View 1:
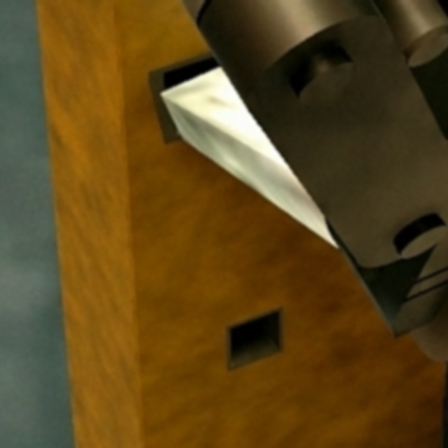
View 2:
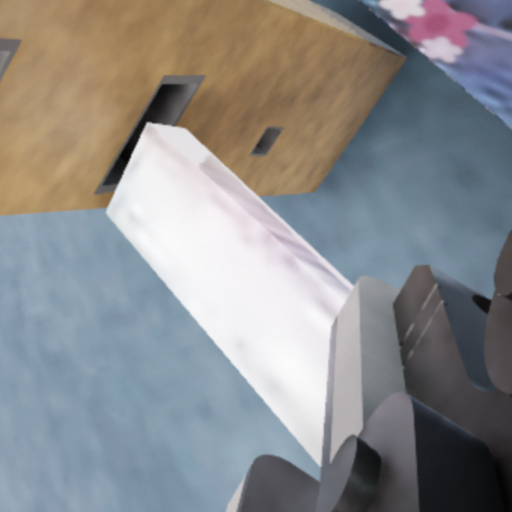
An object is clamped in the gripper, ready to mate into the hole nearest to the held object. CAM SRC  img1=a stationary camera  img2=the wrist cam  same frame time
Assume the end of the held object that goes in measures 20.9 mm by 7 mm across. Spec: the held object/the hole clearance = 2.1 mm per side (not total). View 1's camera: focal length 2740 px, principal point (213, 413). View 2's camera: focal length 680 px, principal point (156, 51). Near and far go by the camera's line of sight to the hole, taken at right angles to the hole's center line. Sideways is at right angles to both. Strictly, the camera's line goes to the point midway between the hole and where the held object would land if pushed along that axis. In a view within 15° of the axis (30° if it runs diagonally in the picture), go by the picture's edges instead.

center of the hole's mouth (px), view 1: (250, 77)
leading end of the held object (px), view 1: (229, 88)
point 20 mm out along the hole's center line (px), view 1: (320, 165)
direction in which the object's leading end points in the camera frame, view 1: [-0.51, -0.40, 0.76]
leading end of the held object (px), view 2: (140, 168)
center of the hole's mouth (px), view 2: (150, 134)
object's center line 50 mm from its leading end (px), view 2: (322, 361)
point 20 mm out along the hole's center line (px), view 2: (220, 200)
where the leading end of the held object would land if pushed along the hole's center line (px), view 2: (127, 154)
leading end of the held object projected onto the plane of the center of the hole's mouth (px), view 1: (215, 70)
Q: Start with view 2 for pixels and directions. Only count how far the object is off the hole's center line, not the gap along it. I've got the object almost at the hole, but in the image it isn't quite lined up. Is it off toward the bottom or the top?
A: bottom
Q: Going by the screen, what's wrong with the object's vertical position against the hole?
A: It's low
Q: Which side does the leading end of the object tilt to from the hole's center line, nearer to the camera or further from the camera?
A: further
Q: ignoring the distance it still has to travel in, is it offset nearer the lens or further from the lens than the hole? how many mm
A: nearer the lens, 1 mm
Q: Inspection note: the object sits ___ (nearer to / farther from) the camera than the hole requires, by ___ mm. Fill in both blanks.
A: Nearer to, 1 mm
